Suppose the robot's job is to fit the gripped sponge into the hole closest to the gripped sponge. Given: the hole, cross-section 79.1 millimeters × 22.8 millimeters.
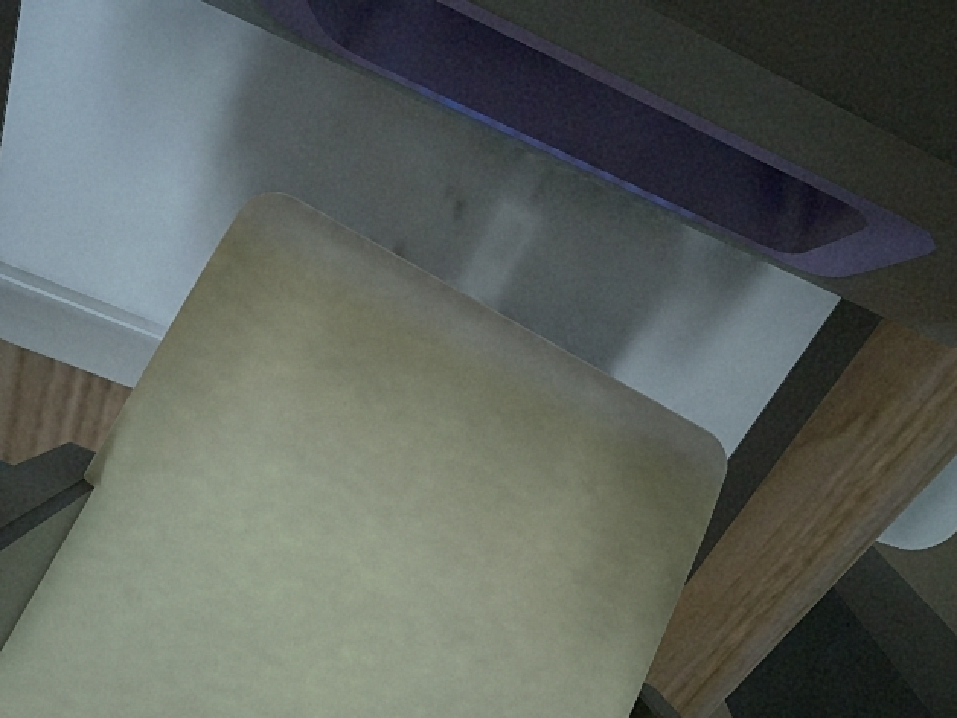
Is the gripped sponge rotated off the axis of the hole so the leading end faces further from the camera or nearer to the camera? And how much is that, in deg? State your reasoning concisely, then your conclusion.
Leading end at [518, 333]
50 mm back along its center line: [350, 684]
If it were straight, that would be at [386, 667]
The difference has a component of 35.3 px nearer to the camera
At about 4.18 px/mm, that's 35.3 / 4.18 = 8.4 mm
Its tail end leans asin(8.4 / 50) = 10° that way, so its leading end points further from the camera
So: Further, 10 deg
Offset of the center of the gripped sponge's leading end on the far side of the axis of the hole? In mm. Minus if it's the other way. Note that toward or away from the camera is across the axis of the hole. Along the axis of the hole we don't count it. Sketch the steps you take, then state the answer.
Leading end at [518, 333], hole at [585, 125]
Gap along the axis ≈ 27.8 mm
Pushed straight in, it lands at [592, 147]
Its miss has a component of 18.4 px further from the camera
Scale that way ≈ 3.14 px/mm
Offset = 18.4 / 3.14 = 5.9 mm
So: 5.9
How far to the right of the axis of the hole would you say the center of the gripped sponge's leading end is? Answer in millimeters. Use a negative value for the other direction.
1.9
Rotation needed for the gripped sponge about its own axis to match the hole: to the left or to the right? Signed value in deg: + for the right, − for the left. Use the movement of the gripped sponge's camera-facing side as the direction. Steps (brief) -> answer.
Across its leading end, its midline runs from [275, 197] to [715, 444]
Matched to the hole, that would run from [277, 205] to [730, 446]
So it's rolled about 5° to the right
So: -5
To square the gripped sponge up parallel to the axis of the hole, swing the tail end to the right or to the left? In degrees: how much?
Right, 4 deg
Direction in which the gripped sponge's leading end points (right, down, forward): [0.43, -0.89, 0.16]
